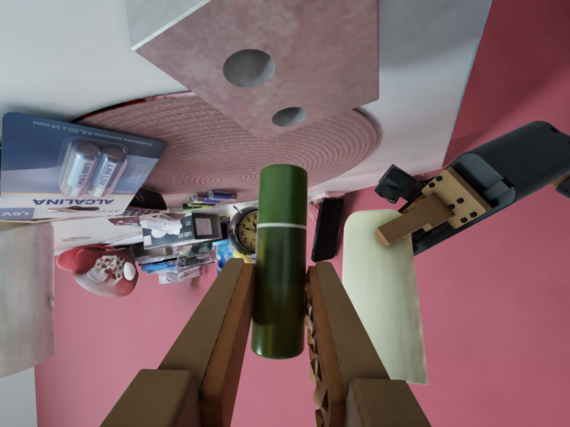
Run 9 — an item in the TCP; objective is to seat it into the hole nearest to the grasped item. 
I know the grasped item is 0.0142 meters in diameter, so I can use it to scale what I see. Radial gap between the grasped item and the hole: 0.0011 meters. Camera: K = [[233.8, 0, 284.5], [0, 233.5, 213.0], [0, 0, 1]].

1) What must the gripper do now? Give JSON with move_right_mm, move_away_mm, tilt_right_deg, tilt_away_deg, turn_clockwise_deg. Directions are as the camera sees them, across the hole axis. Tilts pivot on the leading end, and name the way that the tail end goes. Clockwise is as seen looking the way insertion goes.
{"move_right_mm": -5.3, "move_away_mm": -0.1, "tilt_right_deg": 12, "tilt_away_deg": 4, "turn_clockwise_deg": 0}
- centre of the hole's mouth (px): (249, 70)
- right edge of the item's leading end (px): (306, 168)
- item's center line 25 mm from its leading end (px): (281, 252)
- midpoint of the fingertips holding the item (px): (279, 282)
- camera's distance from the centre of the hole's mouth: 8.7 cm
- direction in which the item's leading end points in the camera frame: [0.03, -0.98, 0.18]
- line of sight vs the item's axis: 68.8 deg
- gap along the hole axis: 0.033 m
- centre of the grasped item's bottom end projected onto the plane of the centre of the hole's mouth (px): (266, 67)
